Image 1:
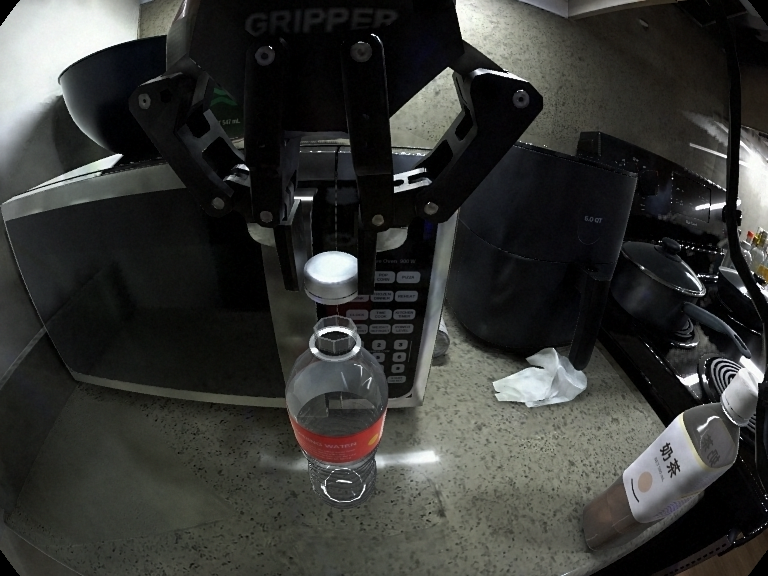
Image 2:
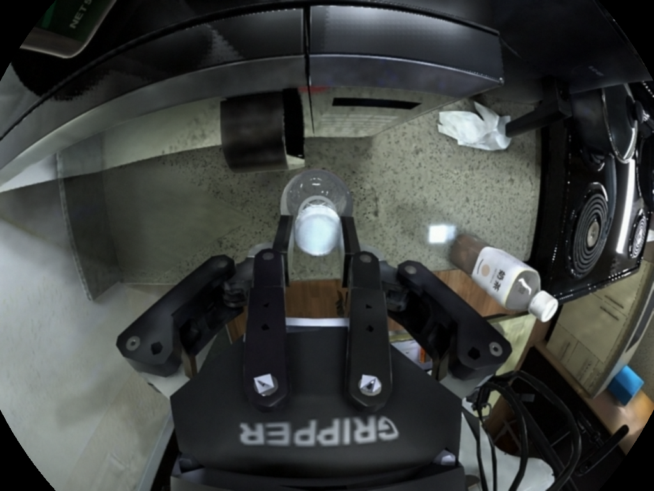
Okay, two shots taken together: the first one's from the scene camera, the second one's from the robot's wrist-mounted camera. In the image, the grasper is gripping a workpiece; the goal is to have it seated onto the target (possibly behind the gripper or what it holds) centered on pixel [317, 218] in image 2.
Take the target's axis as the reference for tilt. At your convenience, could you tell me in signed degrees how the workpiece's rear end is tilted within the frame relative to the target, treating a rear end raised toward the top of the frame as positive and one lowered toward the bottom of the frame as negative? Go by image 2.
-8°

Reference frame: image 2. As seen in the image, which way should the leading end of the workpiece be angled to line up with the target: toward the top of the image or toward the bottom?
bottom
